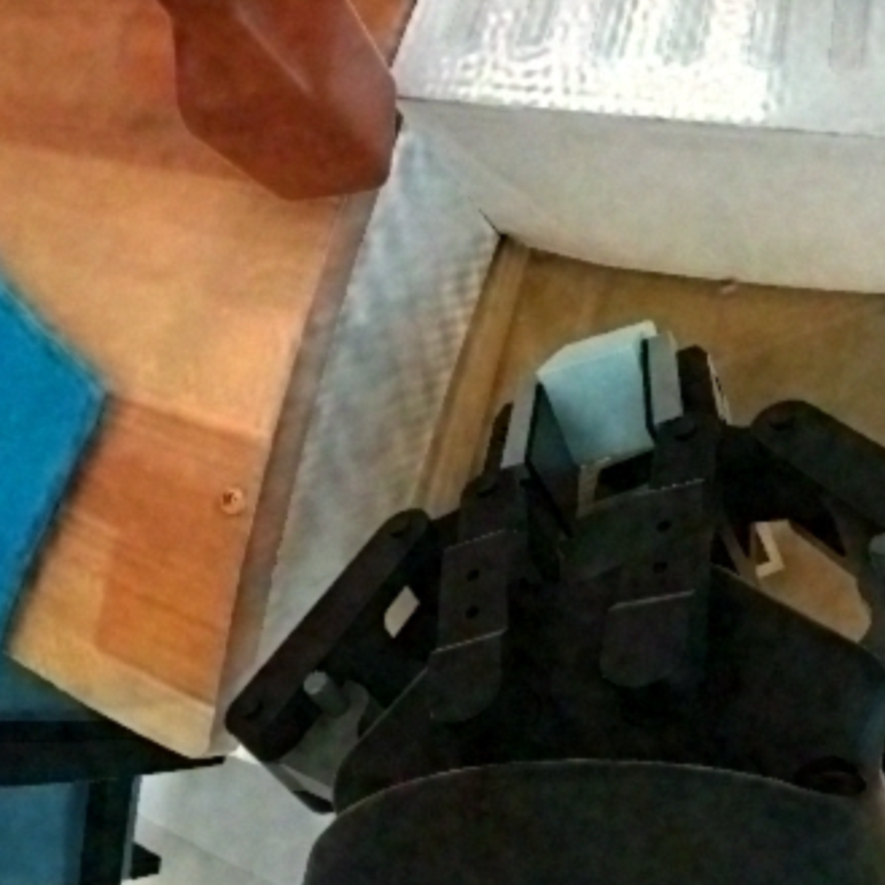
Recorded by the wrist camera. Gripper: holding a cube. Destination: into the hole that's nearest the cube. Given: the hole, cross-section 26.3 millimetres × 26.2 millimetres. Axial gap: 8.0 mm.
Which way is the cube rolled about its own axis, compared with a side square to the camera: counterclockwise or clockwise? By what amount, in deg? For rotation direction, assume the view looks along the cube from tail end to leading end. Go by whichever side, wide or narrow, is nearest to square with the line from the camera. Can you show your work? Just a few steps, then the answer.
Across its leading end, its midline runs from (584, 450) to (678, 425)
Square to the camera, that would run from (583, 455) to (678, 420)
So it's rolled about 19° clockwise
Answer: clockwise, 19 degrees

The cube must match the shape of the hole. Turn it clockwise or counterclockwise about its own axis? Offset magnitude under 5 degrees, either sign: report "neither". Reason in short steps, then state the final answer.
Across its leading end, its midline runs from (584, 450) to (678, 425)
Matched to the hole, that would run from (583, 453) to (679, 422)
So it's rolled about 11° clockwise
Answer: counterclockwise

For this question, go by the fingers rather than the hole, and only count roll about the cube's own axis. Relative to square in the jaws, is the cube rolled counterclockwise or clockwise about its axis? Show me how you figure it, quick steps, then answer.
Across its leading end, its midline runs from (584, 450) to (678, 425)
Square in the fingers, that would run from (583, 452) to (679, 423)
So it's rolled about 6° clockwise
Answer: clockwise

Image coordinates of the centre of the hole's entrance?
(646, 466)

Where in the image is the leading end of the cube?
(630, 438)

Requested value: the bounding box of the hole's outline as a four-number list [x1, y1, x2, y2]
[591, 432, 700, 503]

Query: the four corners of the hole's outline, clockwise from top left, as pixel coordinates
(599, 469), (696, 432), (700, 463), (591, 503)

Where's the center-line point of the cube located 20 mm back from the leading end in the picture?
(601, 360)

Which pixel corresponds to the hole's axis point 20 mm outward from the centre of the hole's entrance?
(613, 391)

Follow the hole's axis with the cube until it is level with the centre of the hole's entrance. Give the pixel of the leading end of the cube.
(644, 468)

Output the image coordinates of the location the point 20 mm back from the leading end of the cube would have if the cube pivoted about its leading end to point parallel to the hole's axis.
(597, 361)
